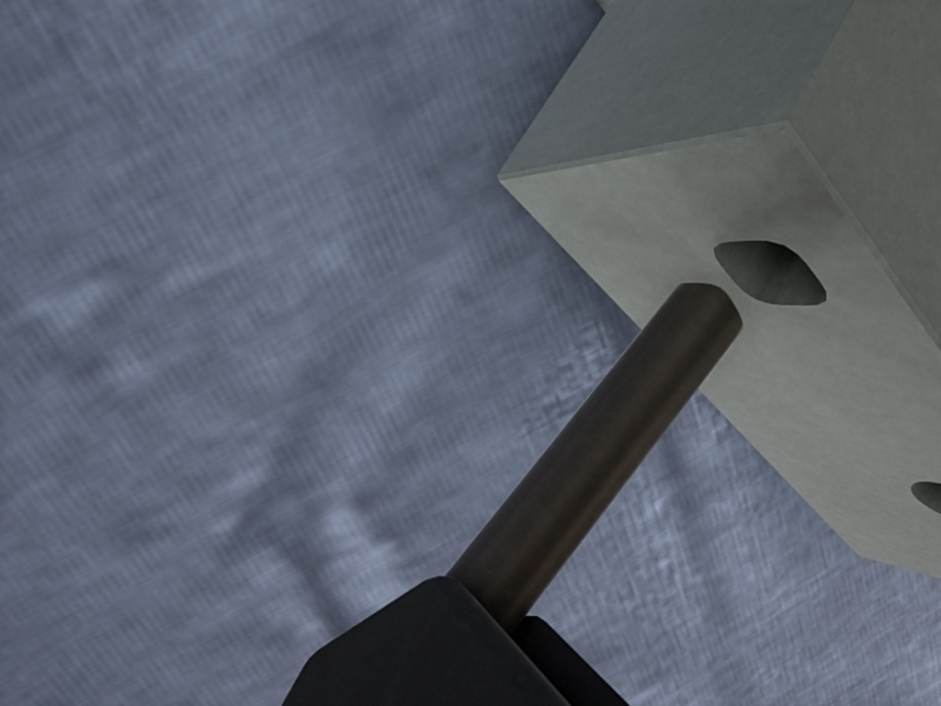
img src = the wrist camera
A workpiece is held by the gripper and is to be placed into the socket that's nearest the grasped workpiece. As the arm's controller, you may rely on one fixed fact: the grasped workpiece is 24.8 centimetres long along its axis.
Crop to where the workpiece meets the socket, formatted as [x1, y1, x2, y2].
[481, 80, 941, 540]
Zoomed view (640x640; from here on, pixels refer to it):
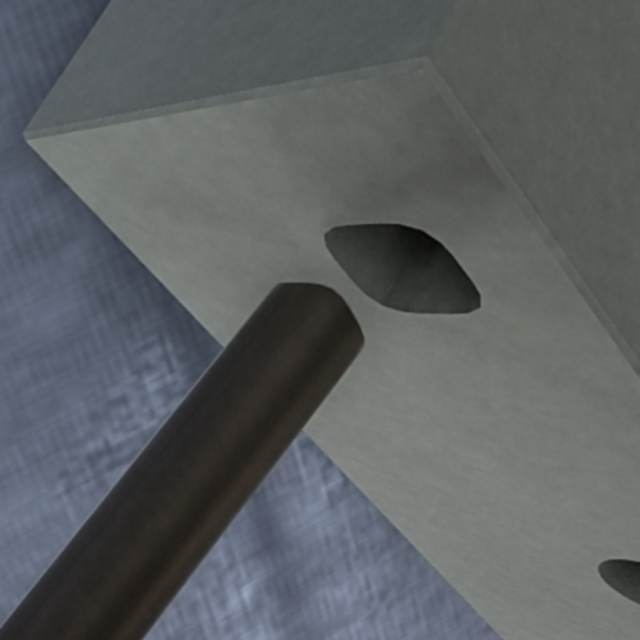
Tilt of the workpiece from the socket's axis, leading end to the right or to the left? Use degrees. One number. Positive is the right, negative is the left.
+8
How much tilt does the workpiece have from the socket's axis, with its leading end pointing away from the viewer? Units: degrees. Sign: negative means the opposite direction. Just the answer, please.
+5
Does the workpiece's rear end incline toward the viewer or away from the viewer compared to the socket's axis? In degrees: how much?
5° toward
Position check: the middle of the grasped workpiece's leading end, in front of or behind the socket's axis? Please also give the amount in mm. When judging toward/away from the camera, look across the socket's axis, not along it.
0.3 mm in front
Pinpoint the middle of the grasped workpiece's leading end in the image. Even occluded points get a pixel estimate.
(323, 309)
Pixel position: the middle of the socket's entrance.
(400, 270)
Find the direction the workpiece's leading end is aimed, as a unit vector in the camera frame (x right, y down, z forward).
[0.63, -0.71, 0.32]
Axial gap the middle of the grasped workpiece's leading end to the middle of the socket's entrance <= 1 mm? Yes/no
no
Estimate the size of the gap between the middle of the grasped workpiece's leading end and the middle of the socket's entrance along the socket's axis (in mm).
5.4
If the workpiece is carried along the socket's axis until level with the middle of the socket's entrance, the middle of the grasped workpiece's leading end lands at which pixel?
(357, 247)
